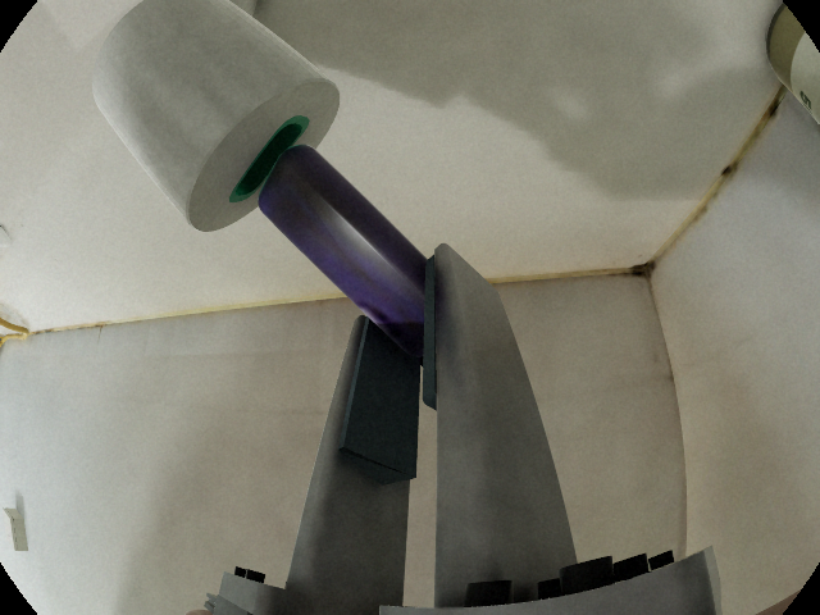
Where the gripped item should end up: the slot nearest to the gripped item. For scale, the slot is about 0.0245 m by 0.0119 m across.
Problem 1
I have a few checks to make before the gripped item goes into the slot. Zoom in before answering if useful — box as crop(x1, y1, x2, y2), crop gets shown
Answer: crop(160, 80, 430, 350)
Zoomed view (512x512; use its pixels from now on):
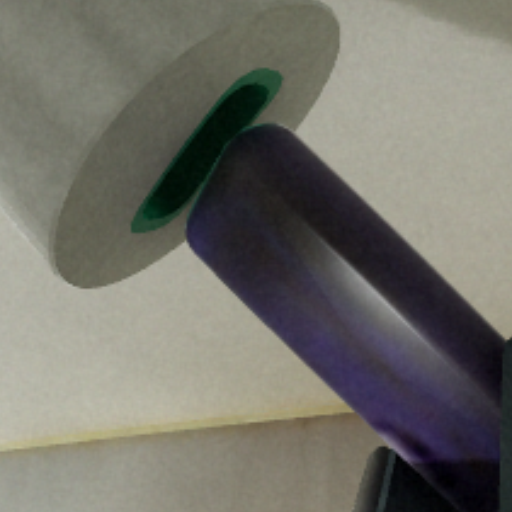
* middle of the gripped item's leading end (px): (218, 172)
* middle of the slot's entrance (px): (204, 153)
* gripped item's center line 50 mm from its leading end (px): (466, 416)
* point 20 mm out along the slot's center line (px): (301, 250)
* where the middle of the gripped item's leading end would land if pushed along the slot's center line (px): (208, 162)
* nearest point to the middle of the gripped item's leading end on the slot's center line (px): (214, 163)
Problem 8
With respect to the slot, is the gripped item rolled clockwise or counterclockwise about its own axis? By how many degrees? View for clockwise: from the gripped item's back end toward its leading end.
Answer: counterclockwise, 18°
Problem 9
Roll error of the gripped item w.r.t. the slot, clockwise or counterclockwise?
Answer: counterclockwise
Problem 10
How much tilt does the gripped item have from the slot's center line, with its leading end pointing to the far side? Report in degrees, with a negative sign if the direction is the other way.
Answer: 1
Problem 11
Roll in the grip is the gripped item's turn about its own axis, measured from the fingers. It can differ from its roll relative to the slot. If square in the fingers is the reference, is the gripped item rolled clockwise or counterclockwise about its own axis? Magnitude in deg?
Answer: counterclockwise, 10°
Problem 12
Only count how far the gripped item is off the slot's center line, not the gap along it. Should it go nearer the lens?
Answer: Yes
